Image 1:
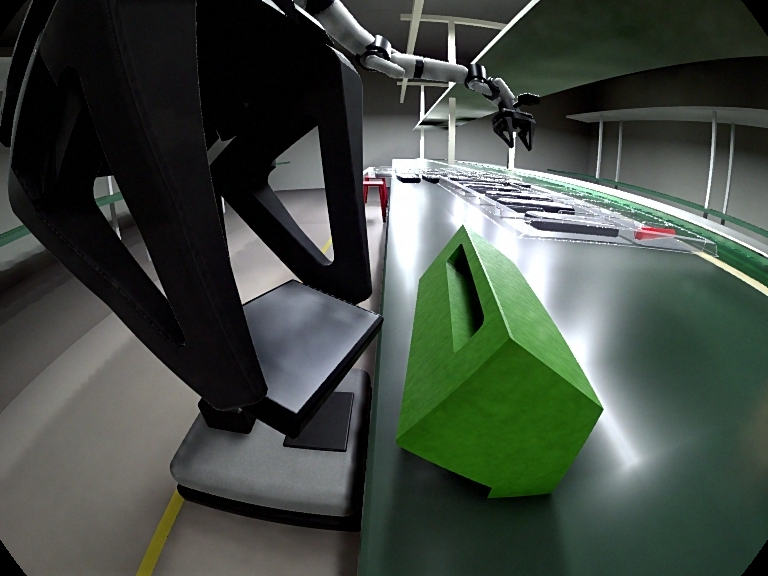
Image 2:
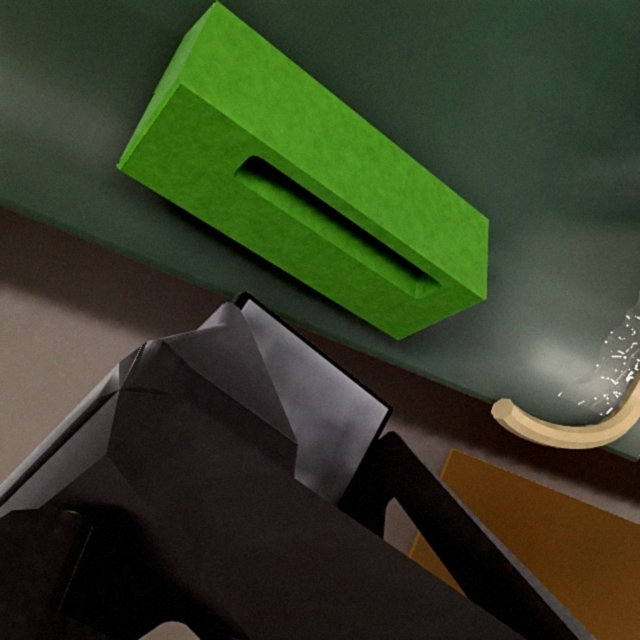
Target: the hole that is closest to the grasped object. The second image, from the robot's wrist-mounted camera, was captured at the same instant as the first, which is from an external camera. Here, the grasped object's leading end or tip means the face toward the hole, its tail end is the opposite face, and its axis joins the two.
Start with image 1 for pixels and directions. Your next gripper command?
Tilt the grasped object's tail end 12 degrees up in the image and 18 degrees toward the camera, pivoting on its leading end. Move the grasped object 31.7 mm up in the image and 2.7 mm away from the camera. Then guide it straight in.
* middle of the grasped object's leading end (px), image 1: (351, 365)
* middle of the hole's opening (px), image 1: (459, 282)
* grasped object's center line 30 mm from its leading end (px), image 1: (251, 316)
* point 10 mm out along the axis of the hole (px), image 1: (428, 259)
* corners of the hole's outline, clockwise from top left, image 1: (461, 242), (485, 322), (453, 355), (445, 262)
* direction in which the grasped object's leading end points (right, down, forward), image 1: [0.92, 0.36, -0.19]
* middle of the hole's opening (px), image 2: (344, 234)
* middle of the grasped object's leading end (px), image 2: (320, 352)
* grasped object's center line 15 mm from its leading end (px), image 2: (289, 403)
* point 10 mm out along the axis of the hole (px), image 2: (337, 270)
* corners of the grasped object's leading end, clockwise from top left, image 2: (237, 292), (246, 288), (396, 408), (383, 407)
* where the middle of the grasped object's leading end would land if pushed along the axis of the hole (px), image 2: (327, 314)
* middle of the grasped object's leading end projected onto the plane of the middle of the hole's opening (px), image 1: (391, 389)
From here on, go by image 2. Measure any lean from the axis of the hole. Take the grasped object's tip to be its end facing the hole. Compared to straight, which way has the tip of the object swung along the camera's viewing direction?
Toward the camera
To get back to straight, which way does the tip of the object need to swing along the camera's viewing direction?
Away from the camera
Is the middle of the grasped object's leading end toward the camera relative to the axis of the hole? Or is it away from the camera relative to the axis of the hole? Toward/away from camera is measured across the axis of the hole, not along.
away
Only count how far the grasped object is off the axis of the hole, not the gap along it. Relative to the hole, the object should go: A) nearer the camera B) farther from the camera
A
